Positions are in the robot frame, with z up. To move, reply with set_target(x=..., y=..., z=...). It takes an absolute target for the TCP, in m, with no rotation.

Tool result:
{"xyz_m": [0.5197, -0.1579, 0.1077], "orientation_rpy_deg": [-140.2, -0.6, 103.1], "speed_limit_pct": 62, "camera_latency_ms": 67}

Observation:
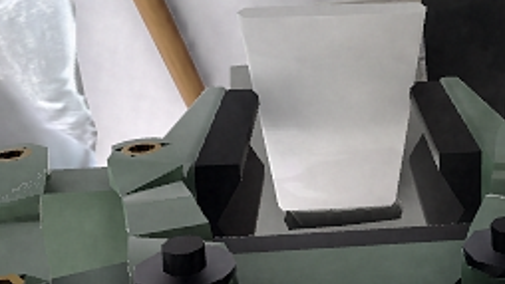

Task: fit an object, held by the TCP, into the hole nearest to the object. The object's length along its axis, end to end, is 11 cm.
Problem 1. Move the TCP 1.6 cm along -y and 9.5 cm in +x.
set_target(x=0.6147, y=-0.1739, z=0.1077)
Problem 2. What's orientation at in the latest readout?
[-140.2, -0.6, 103.1]
